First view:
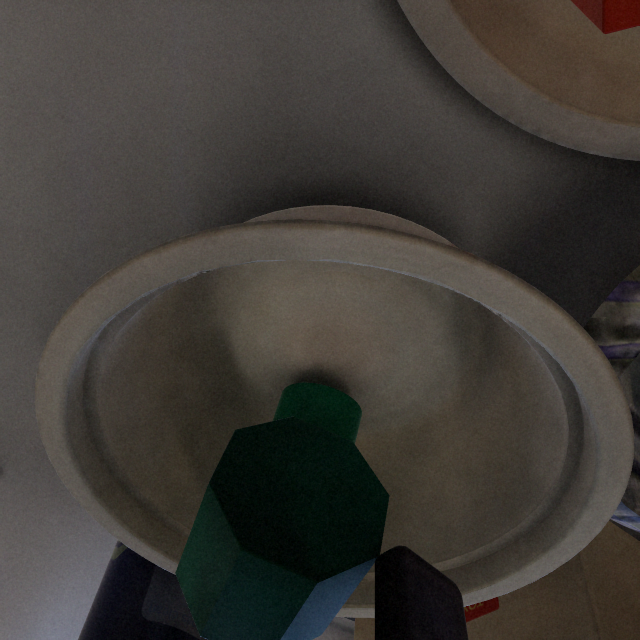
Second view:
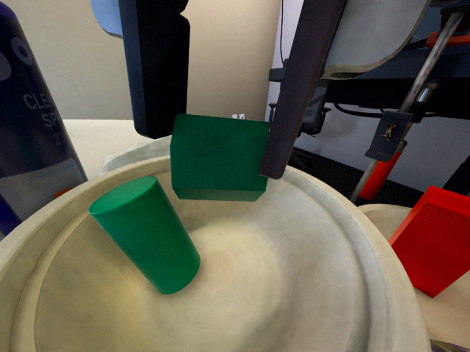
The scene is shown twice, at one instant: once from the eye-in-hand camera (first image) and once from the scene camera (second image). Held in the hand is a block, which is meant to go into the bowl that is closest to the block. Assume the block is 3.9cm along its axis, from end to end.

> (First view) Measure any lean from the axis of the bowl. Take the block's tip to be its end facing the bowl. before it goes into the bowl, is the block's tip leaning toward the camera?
no

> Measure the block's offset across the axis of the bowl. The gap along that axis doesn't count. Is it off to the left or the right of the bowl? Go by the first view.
left

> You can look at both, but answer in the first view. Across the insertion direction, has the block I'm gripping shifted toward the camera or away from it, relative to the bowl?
It has shifted toward the camera.

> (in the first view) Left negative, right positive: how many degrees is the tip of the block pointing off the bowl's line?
7°

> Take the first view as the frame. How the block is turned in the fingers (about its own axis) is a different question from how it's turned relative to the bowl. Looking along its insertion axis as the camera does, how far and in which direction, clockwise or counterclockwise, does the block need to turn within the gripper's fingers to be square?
It needs to turn 24° clockwise in the fingers.

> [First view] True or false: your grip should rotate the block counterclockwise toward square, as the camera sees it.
False
